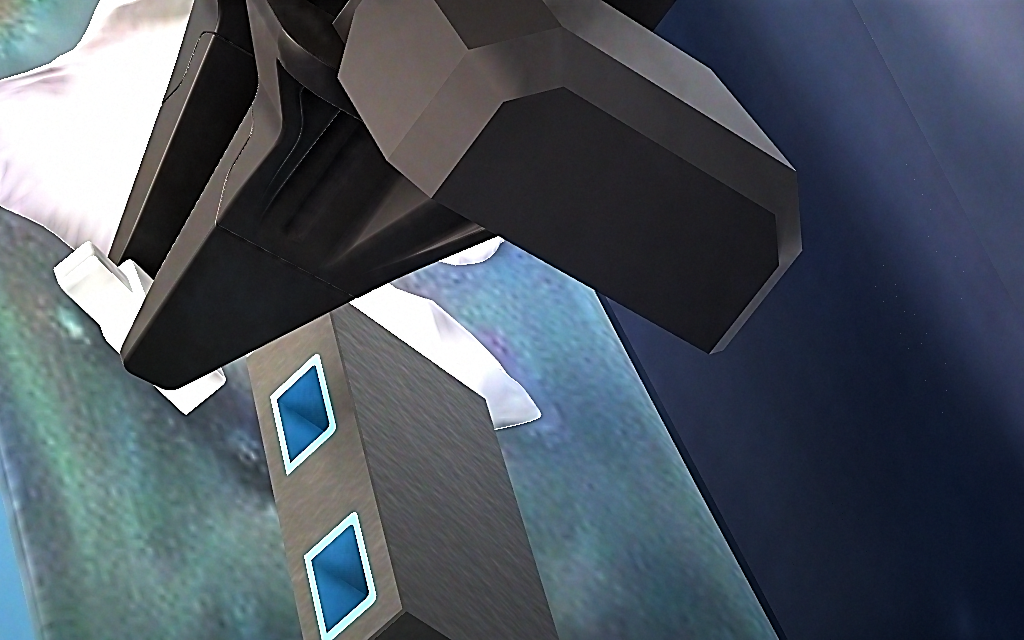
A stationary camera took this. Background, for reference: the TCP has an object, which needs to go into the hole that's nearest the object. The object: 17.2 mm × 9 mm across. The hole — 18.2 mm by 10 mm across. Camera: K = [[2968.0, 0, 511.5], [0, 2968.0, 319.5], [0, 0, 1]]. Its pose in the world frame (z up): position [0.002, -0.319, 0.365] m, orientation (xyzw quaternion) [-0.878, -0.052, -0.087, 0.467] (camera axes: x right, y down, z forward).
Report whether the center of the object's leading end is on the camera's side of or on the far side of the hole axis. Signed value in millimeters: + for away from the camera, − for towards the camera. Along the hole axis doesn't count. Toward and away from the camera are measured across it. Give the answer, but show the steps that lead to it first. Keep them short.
Leading end at (198, 374), hole at (302, 412)
Gap along the axis ≈ 22.2 mm
Pushed straight in, it lands at (293, 437)
Its miss has a component of 6.0 px towards the camera
Scale that way ≈ 2.89 px/mm
Offset = 6.0 / 2.89 = 2.1 mm
Answer: -2.1

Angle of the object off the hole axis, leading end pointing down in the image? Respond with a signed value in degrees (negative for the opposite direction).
8

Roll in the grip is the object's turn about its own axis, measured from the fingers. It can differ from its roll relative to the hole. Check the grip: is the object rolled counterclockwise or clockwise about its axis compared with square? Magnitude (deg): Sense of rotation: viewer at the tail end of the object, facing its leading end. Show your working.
Across its leading end, its midline runs from (178, 390) to (219, 357)
Square in the fingers, that would run from (178, 391) to (218, 357)
So it's rolled about 1° clockwise
Answer: Clockwise, 1°

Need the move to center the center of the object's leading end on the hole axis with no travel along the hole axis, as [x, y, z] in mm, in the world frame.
[0.9, 4.1, 2.6]

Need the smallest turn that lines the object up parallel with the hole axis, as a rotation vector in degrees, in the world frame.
[2, -9, 0]

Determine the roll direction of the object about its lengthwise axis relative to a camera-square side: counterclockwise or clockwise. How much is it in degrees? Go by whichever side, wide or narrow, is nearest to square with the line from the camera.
Clockwise, 14°

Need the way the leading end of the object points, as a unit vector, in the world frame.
[0.71, 0.14, -0.69]

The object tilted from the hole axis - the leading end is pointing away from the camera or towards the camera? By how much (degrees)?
Away, 4°

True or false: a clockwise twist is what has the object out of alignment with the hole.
False

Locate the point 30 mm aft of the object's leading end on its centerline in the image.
(84, 265)

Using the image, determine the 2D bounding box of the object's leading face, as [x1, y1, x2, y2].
[168, 332, 229, 417]

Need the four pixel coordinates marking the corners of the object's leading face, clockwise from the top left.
(168, 364), (208, 332), (229, 384), (188, 417)

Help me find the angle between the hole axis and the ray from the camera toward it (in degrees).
60°

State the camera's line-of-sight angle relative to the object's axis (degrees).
59°

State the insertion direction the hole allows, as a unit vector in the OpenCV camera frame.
[0.68, 0.50, 0.53]

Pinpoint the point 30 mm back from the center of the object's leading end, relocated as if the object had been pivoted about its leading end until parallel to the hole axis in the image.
(63, 284)

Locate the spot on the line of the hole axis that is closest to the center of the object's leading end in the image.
(208, 349)

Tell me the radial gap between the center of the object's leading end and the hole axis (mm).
4.9 mm
